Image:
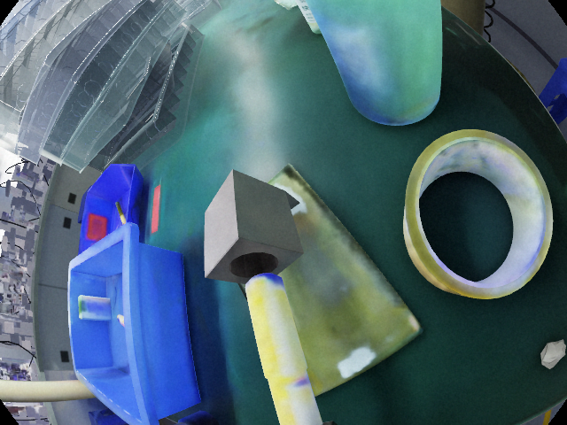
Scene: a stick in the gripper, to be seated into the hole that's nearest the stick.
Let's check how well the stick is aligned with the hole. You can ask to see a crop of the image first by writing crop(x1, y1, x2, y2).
crop(120, 185, 360, 425)
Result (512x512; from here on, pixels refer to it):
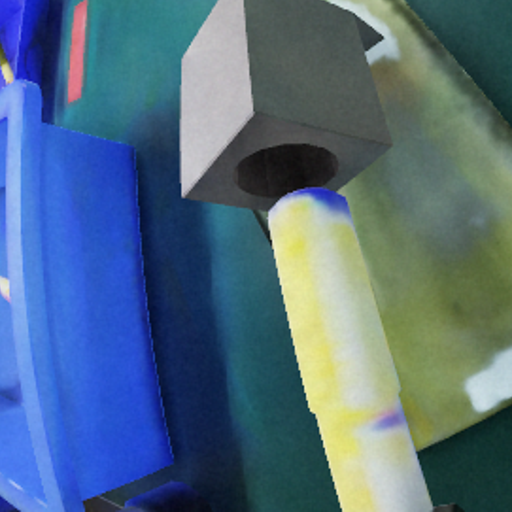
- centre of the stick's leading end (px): (305, 200)
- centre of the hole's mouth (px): (286, 173)
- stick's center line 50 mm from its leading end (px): (352, 388)
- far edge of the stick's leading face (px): (307, 213)
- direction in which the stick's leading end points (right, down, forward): [-0.25, -0.74, 0.63]
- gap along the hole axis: 0.0034 m
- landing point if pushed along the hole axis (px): (303, 189)
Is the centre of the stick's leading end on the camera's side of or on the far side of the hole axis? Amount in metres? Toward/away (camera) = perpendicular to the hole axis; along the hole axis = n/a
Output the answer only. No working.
far side, 0.0103 m
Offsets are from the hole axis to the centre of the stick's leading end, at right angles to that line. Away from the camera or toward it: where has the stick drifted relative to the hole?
Away from it
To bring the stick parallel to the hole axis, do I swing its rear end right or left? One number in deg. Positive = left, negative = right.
3
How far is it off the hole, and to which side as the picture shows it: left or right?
3.7 mm to the right
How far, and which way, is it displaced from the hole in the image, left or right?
3.7 mm right
